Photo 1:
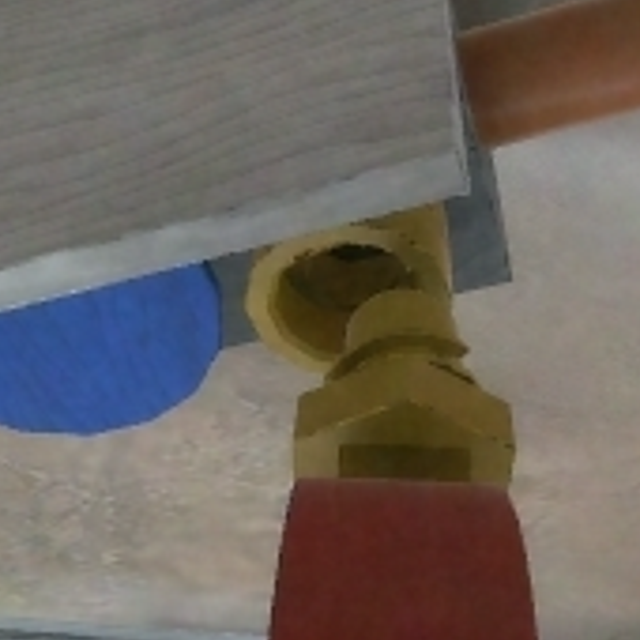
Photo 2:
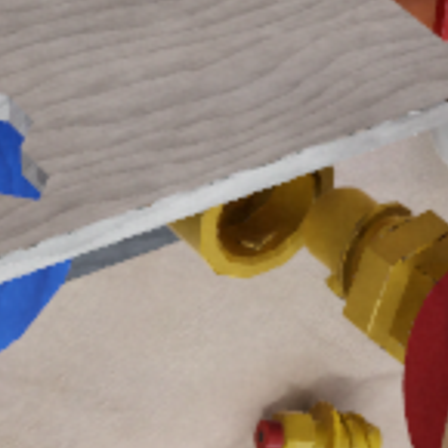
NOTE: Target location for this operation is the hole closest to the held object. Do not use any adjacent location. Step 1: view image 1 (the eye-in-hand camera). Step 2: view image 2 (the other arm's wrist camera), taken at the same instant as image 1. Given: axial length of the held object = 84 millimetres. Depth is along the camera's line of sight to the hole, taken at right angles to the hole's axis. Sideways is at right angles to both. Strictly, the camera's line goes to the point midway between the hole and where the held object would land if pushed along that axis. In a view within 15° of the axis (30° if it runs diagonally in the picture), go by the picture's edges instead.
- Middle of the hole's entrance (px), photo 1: (349, 306)
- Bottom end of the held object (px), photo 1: (402, 327)
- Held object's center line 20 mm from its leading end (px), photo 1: (402, 432)
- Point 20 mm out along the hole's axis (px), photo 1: (344, 408)
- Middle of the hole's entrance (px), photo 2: (269, 211)
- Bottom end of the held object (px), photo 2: (331, 218)
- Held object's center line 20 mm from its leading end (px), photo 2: (398, 272)
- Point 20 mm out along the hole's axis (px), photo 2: (334, 271)
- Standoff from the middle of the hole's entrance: 7.9 mm
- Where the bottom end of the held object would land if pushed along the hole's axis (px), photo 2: (306, 195)
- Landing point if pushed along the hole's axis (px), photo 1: (401, 290)

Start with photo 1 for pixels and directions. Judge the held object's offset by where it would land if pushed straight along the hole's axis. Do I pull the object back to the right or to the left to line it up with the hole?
left

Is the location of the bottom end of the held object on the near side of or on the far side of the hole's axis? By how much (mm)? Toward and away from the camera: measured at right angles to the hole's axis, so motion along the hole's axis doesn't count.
Near side, 3.2 mm

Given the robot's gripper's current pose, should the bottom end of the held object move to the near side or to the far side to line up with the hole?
Far side

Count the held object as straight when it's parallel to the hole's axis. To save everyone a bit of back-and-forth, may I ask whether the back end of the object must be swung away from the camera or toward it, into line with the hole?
Away

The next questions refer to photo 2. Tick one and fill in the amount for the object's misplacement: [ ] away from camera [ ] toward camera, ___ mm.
Away from camera, 4.5 mm
